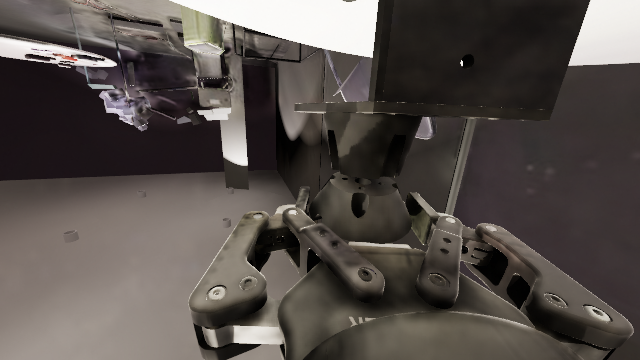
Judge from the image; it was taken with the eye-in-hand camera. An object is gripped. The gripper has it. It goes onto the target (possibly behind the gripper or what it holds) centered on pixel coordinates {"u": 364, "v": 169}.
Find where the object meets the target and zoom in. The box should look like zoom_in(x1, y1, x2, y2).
zoom_in(280, 110, 420, 250)
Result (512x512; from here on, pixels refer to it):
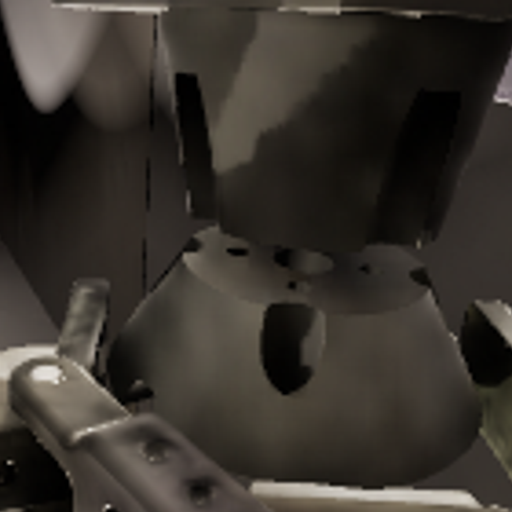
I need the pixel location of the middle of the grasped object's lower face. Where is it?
(303, 260)
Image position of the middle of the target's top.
(310, 218)
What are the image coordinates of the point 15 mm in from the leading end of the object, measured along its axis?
(293, 329)
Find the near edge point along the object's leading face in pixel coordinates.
(296, 314)
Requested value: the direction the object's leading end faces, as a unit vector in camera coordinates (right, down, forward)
[0.05, -0.92, -0.38]
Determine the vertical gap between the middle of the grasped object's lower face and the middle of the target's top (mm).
8
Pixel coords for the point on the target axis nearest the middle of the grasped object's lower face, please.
(306, 256)
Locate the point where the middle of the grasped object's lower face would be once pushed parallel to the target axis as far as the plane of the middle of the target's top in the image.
(307, 222)
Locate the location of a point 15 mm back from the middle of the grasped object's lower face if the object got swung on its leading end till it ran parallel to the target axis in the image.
(295, 332)
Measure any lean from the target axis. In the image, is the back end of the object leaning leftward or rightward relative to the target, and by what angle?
Leftward, 1.6°
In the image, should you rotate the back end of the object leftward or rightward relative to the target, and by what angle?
Rightward, 1.6°
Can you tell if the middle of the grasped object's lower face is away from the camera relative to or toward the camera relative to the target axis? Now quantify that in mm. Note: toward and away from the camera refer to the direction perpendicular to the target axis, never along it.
Hard to tell from this view: probably between 8 mm toward and 5 mm away. A closer look or another angle would help.
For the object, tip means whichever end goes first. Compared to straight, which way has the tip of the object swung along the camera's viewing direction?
Toward the camera
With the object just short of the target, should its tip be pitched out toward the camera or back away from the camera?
Back away from the camera
